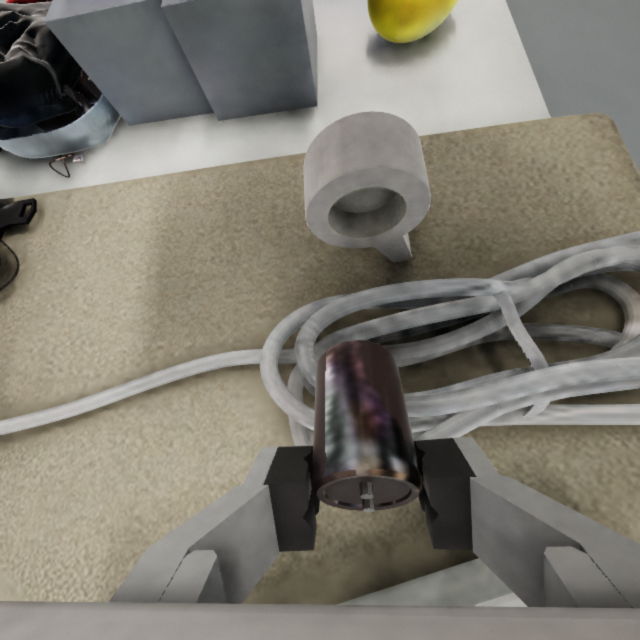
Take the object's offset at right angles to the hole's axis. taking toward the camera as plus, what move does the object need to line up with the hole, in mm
+2.6 mm

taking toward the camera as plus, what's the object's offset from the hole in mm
-2.6 mm

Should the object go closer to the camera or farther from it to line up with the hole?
Closer

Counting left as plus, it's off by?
9.2 mm

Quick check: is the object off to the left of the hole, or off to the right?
It's off to the left.

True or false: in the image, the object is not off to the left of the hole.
False

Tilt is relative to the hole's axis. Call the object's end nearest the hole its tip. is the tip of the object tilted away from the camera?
yes

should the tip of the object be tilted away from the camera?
no
